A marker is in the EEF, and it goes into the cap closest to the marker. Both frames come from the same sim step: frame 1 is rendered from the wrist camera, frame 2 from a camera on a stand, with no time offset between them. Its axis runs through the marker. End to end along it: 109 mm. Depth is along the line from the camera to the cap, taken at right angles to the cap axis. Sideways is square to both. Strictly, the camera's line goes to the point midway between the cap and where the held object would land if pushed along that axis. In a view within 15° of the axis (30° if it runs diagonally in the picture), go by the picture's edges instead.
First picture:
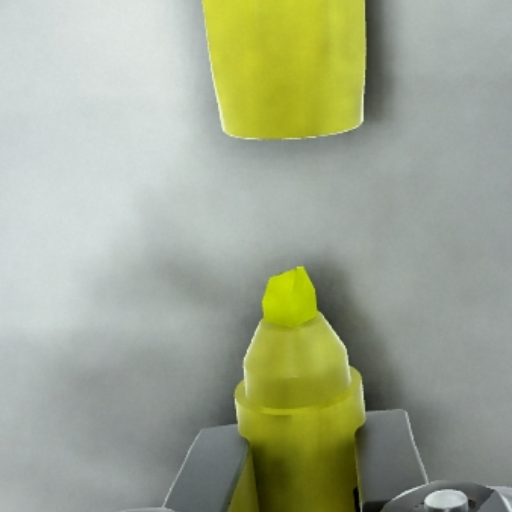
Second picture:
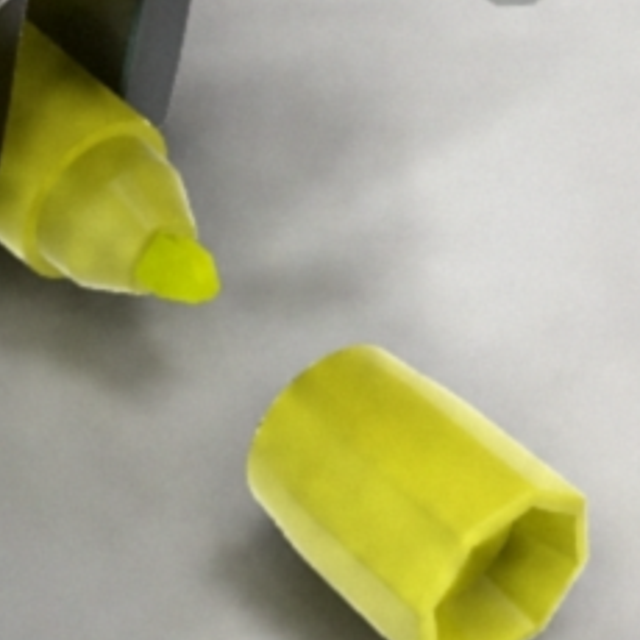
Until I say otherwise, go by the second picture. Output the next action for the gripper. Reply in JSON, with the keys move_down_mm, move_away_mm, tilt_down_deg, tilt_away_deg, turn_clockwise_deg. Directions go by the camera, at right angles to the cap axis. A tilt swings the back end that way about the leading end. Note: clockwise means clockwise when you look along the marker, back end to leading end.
{"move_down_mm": 1.8, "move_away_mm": -0.7, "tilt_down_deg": -1, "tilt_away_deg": 2, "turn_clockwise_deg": 0}
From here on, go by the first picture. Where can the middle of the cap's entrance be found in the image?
[293, 126]
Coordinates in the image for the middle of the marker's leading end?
[288, 265]
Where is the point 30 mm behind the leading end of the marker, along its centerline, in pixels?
[312, 485]
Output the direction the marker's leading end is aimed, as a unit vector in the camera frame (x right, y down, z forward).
[-0.06, -0.96, -0.28]
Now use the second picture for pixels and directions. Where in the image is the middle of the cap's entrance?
[321, 425]
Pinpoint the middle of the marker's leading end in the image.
[212, 301]
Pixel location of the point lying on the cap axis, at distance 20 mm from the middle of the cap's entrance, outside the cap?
[169, 292]
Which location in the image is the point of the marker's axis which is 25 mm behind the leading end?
[24, 142]
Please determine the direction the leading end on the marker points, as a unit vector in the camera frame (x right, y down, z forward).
[0.62, 0.56, -0.55]
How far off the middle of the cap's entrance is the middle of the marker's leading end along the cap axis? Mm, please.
16.7 mm
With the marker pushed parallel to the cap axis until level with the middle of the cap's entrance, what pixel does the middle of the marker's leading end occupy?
[339, 411]
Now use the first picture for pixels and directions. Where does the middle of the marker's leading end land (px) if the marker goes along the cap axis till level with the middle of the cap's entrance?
[276, 127]
